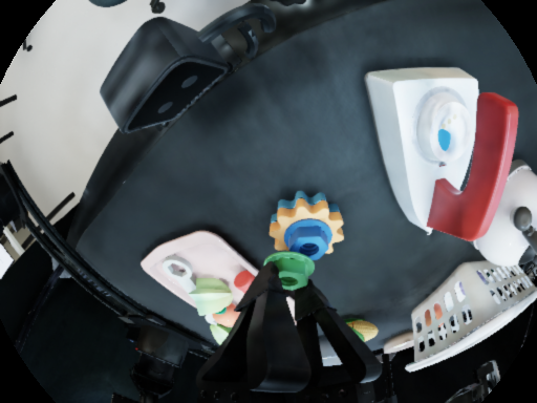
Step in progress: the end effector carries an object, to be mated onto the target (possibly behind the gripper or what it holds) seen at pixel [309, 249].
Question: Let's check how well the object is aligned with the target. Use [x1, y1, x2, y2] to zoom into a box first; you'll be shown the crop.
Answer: [230, 190, 360, 320]
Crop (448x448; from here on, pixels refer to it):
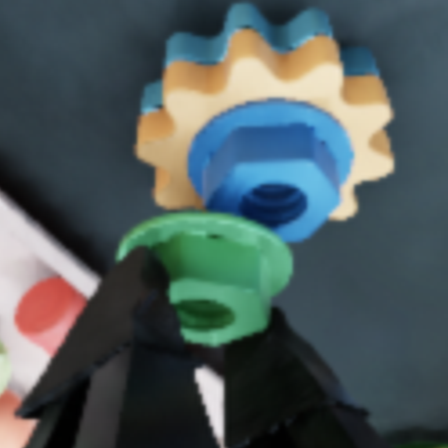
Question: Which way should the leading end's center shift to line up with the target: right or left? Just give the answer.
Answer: Right
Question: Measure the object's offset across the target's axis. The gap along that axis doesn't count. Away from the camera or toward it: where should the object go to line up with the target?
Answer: Toward it
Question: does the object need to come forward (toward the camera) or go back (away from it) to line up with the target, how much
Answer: forward, 9 mm
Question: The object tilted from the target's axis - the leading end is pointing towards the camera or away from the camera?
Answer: Towards
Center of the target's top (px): (274, 206)
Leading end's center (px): (205, 260)
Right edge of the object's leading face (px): (292, 261)
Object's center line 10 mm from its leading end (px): (201, 304)
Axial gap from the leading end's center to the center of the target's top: 6 mm
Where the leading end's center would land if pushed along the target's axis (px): (205, 238)
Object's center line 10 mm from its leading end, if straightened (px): (203, 302)
